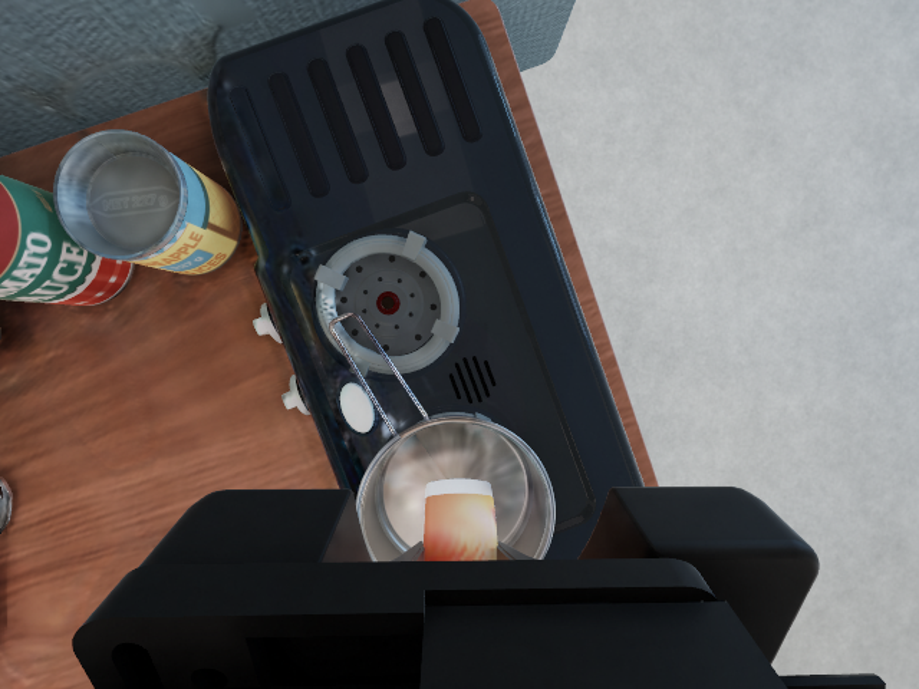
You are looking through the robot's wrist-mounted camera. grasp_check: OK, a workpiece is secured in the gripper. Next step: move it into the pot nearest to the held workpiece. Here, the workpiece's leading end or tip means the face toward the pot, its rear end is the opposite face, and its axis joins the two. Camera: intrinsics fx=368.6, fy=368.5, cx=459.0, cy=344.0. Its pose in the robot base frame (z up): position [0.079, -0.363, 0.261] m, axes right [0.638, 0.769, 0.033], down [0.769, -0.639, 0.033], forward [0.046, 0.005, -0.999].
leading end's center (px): (458, 546)
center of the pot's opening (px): (456, 516)
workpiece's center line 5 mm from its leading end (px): (458, 553)
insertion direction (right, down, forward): [-0.03, -0.03, 1.00]
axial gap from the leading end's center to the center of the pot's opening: 24.4 mm
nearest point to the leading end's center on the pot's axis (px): (458, 545)
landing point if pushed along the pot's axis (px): (456, 517)
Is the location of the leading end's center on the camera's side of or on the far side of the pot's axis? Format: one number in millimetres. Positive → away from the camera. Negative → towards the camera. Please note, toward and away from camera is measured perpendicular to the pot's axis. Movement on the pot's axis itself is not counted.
0.5
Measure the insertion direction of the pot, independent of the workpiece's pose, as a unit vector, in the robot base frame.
[0.00, 0.00, -1.00]
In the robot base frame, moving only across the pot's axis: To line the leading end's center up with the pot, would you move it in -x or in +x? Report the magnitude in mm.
-x, 0.4 mm
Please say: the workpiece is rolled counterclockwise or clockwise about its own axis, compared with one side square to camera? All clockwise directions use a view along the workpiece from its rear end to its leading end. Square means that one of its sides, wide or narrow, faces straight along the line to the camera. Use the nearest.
clockwise
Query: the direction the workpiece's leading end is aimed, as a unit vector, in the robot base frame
[0.05, -0.04, -1.00]
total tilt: 4°
